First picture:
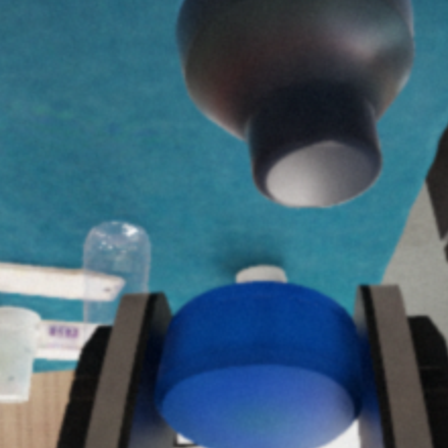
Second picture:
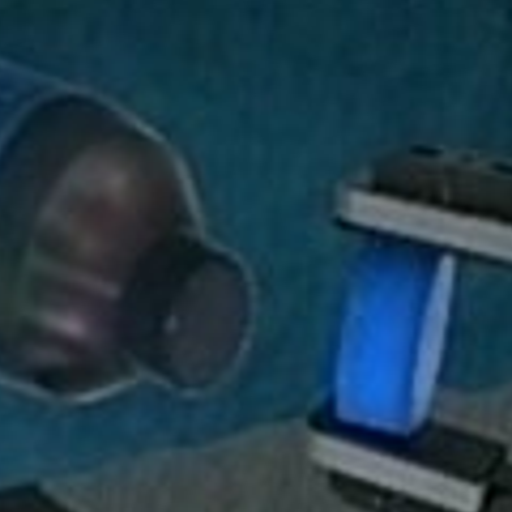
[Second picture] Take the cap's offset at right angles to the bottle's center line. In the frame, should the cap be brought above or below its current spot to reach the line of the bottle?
Below
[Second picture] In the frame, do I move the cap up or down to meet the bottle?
down
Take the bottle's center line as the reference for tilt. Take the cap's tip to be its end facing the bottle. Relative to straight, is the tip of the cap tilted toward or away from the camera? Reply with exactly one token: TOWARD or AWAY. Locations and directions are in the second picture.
TOWARD
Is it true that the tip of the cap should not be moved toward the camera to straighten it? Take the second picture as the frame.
Yes
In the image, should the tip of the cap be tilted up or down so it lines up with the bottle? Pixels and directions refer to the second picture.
up
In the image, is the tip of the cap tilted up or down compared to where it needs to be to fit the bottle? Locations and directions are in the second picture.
down
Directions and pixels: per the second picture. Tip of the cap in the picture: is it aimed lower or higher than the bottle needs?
lower
